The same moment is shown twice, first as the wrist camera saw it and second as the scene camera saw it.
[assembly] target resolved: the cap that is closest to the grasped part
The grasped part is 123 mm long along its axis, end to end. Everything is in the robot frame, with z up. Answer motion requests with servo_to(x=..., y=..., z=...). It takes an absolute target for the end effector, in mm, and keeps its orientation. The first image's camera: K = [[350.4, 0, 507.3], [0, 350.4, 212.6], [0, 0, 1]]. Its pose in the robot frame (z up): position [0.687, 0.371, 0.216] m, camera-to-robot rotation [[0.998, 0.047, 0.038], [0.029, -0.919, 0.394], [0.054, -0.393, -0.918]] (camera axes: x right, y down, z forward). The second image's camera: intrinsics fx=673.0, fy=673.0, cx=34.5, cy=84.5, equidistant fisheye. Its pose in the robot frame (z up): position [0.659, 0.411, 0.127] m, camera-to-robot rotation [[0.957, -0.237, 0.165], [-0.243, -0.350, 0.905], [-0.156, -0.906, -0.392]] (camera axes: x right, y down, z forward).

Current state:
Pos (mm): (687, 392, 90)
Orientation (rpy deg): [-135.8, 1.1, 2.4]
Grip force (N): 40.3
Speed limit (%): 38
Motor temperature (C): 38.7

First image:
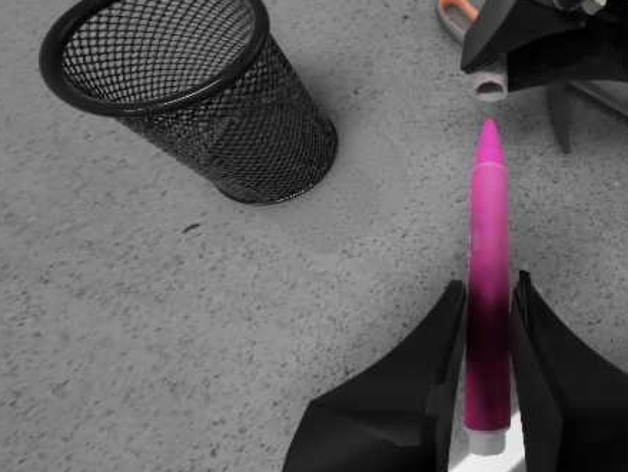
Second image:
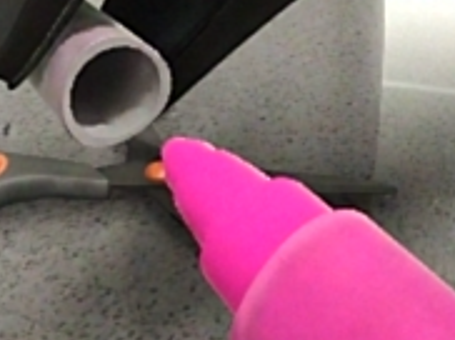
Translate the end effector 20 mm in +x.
servo_to(x=707, y=392, z=90)

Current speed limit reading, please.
38%
